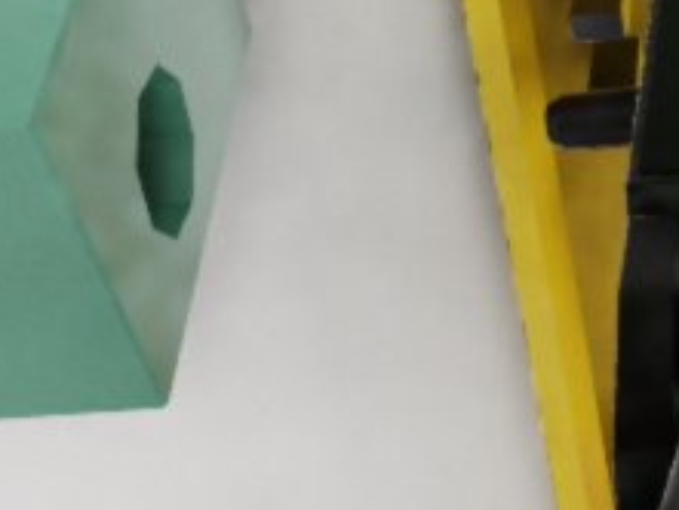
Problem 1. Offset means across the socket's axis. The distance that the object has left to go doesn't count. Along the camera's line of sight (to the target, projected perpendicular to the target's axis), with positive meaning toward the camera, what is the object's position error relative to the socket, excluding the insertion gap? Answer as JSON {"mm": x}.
{"mm": -2.4}
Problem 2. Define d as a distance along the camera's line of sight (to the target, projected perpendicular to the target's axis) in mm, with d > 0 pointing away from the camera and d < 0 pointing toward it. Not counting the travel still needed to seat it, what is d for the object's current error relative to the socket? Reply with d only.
2.4
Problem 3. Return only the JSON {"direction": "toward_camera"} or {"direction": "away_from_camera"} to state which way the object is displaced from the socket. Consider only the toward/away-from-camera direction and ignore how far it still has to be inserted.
{"direction": "away_from_camera"}
